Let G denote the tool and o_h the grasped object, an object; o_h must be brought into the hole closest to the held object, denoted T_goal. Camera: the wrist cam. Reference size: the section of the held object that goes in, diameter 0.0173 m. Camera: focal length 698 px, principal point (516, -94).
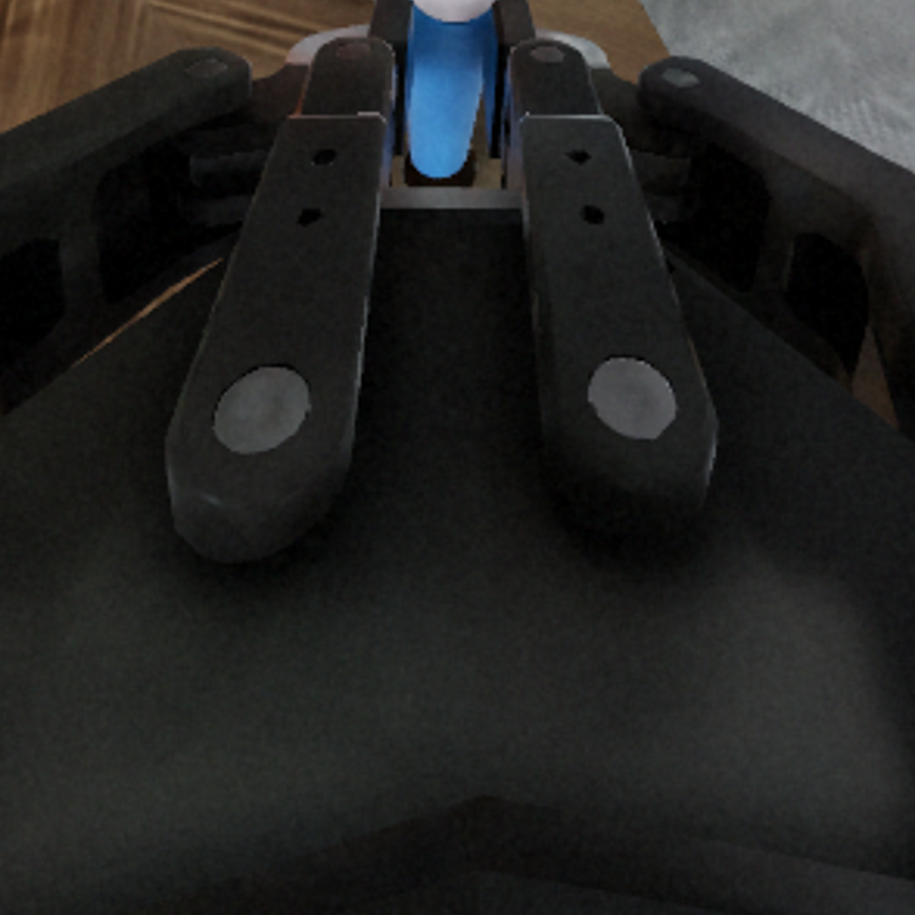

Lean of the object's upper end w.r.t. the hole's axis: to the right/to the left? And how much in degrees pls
2 degrees right
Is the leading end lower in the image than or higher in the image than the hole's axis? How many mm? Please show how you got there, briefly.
Leading end at (439, 148), hole at (438, 165)
Gap along the axis ≈ 2.3 mm
Pushed straight in, it lands at (439, 149)
Its miss has a component of 16.6 px toward the top of the picture
Scale that way ≈ 3.55 px/mm
Offset = 16.6 / 3.55 = 4.7 mm
Final answer: 4.7 mm higher
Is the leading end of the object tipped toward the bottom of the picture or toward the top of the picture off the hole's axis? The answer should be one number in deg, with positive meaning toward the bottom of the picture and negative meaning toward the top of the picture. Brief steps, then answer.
Leading end at (439, 148)
50 mm back along its center line: (445, 81)
If it were straight, that would be at (435, 132)
The difference has a component of 51.6 px toward the top of the picture
At about 4.38 px/mm, that's 51.6 / 4.38 = 11.8 mm
Its upper end leans asin(11.8 / 50) = 14° that way, so its leading end points toward the bottom of the picture
Final answer: 14
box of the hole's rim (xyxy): [400, 125, 477, 207]
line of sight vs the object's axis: 18 degrees
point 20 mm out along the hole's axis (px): (437, 161)
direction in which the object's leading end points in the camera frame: [-0.12, 0.60, 0.79]
